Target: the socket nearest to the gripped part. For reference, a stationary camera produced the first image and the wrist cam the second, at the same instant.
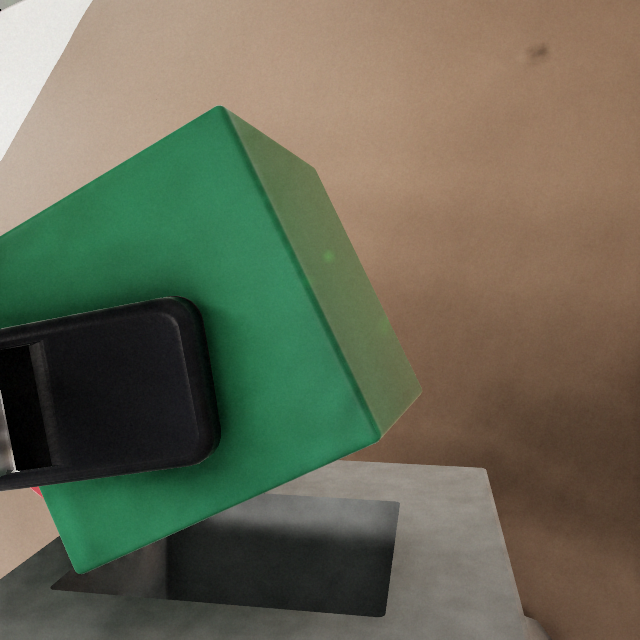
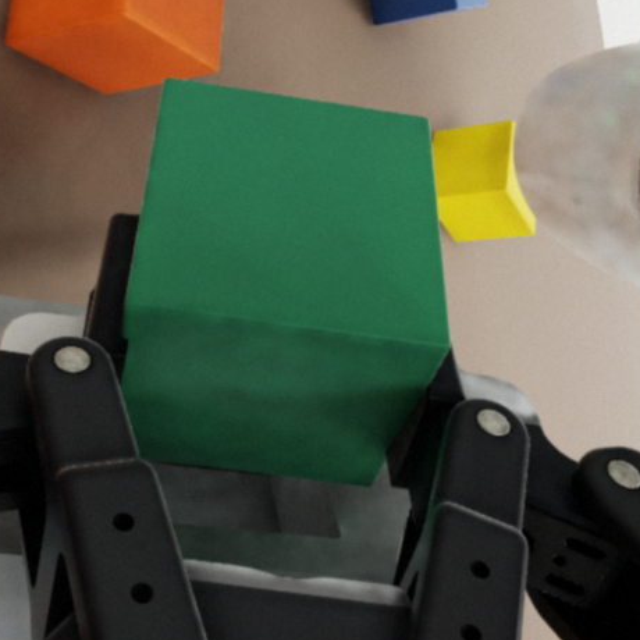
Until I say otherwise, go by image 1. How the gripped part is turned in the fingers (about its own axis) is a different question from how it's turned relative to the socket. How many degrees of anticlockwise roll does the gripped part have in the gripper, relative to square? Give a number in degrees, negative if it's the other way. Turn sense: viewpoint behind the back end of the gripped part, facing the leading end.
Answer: 0
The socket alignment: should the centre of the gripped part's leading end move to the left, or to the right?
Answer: left
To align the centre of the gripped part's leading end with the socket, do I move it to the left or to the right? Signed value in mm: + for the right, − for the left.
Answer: -3.9
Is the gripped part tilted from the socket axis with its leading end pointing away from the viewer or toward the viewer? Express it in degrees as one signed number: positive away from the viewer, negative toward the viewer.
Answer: -12
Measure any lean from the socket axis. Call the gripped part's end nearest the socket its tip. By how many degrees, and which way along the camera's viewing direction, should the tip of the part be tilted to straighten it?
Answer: 12° away from the camera
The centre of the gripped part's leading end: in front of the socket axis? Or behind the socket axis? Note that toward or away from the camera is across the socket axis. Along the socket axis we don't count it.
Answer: in front
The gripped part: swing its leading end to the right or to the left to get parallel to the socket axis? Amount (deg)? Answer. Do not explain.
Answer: left, 25°
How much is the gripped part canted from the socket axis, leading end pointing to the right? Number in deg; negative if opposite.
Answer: 25
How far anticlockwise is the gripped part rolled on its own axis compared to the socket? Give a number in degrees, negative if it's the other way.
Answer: -5
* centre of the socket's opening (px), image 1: [252, 538]
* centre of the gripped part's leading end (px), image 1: [275, 471]
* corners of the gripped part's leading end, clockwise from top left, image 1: [74, 578], [210, 490], [424, 392], [382, 440]
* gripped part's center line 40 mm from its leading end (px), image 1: [174, 253]
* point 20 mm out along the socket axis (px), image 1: [252, 427]
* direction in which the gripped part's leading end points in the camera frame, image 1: [0.43, 0.90, -0.08]
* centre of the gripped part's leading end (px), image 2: [248, 355]
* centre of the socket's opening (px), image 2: [190, 433]
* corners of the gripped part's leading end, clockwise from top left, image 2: [142, 239], [366, 271], [373, 489], [106, 455]
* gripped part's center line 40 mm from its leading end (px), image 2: [286, 229]
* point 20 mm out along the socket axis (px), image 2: [211, 343]
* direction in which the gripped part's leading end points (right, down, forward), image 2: [-0.16, 0.69, 0.71]
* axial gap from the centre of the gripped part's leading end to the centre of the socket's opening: 15.0 mm
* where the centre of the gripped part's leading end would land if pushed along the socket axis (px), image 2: [233, 420]
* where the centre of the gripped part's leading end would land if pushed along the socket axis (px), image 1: [274, 561]
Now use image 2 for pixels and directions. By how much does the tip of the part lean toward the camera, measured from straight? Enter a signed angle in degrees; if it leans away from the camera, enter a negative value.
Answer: -28°
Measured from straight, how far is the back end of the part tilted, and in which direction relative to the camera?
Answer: 28°, toward the camera
